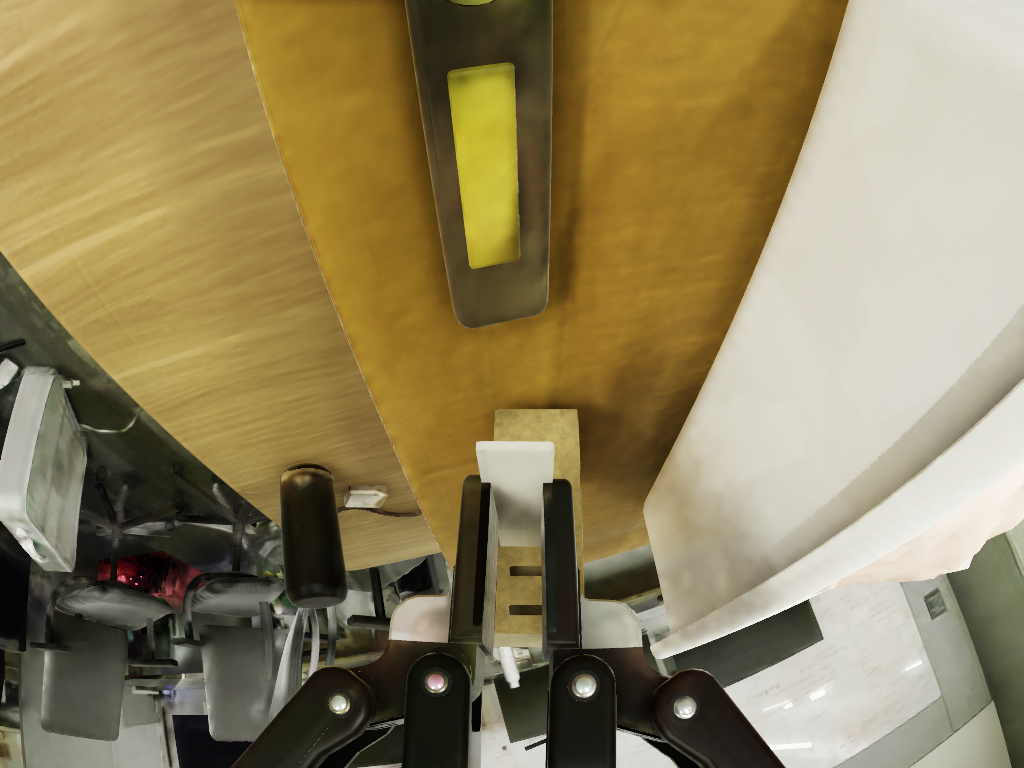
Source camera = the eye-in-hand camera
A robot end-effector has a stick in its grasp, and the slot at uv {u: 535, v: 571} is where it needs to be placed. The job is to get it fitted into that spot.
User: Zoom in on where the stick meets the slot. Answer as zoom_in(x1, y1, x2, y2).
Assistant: zoom_in(430, 420, 610, 600)
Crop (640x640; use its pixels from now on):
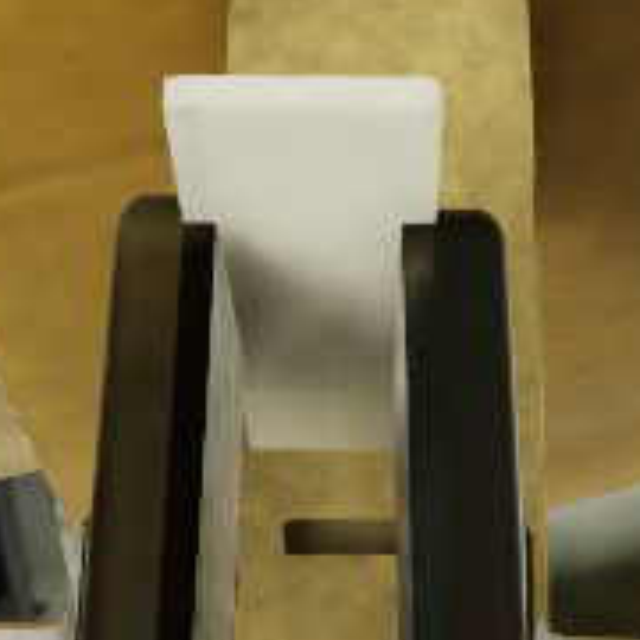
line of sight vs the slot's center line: 14°
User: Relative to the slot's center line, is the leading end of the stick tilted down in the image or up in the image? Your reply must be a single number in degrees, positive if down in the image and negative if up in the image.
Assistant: 3
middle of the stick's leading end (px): (325, 442)
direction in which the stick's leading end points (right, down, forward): [0.03, 0.61, 0.80]
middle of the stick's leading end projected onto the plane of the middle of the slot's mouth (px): (328, 511)
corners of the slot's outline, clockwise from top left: (282, 518), (464, 519), (465, 555), (281, 554)
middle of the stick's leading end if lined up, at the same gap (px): (376, 472)
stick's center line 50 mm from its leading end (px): (308, 140)
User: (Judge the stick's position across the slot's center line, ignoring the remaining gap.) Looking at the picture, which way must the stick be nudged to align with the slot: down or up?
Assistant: Down
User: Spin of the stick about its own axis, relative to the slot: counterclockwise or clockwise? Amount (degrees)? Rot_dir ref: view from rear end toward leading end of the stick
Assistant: 0°
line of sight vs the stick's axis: 20°
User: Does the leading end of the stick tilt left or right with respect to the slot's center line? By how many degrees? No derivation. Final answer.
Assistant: 0°
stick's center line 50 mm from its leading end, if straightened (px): (314, 183)
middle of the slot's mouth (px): (373, 537)
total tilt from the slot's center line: 3°
